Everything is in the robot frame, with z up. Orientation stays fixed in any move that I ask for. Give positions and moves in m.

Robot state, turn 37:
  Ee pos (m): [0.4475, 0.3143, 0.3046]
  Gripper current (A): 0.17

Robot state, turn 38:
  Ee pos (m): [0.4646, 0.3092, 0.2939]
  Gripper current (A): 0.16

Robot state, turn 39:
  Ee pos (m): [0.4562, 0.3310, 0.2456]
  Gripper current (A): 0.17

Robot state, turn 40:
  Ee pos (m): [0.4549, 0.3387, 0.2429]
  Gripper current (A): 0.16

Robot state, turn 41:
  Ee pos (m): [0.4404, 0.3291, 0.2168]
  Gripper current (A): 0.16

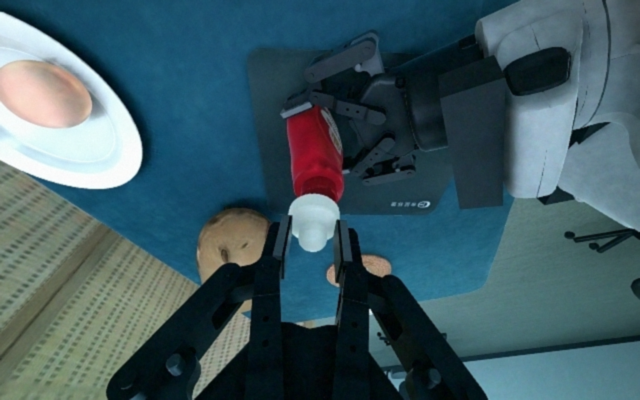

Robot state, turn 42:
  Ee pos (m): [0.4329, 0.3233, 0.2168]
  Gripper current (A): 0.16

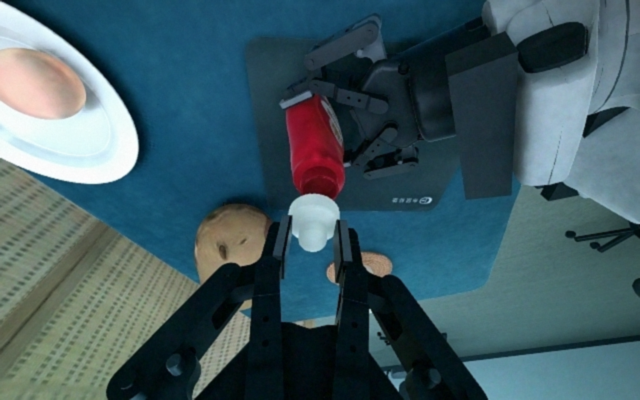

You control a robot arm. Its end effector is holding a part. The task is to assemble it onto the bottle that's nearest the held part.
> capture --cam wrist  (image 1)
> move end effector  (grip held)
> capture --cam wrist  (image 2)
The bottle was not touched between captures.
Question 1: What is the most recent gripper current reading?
0.16 A
